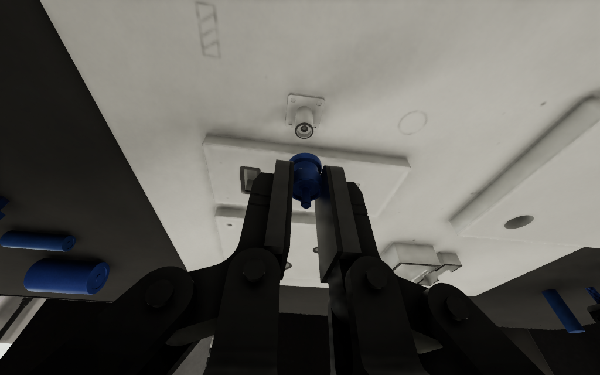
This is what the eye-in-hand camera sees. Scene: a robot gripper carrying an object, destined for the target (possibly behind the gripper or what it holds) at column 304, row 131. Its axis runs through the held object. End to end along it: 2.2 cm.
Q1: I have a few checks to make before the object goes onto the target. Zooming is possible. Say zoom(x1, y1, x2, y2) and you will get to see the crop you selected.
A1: zoom(220, 90, 370, 240)
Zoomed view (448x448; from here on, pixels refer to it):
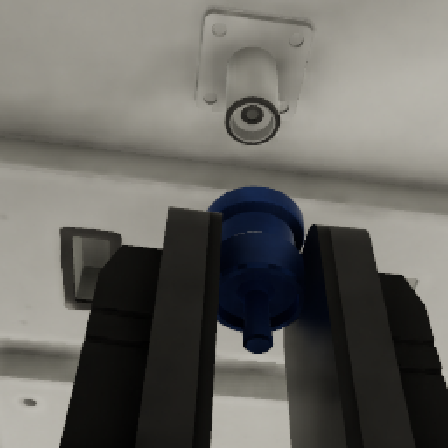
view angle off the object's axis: 40.9 degrees
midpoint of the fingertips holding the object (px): (256, 306)
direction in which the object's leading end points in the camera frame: [0.00, -0.72, 0.69]
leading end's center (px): (253, 224)
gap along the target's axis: 14.5 mm
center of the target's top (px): (252, 123)
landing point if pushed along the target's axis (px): (253, 162)

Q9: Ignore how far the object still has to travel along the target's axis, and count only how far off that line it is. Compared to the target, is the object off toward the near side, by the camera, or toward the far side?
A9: Toward the far side, 7.2 mm.

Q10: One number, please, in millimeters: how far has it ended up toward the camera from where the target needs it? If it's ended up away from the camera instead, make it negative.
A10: -7.2 mm
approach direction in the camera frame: [0.01, -0.74, 0.68]
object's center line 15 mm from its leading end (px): (255, 300)
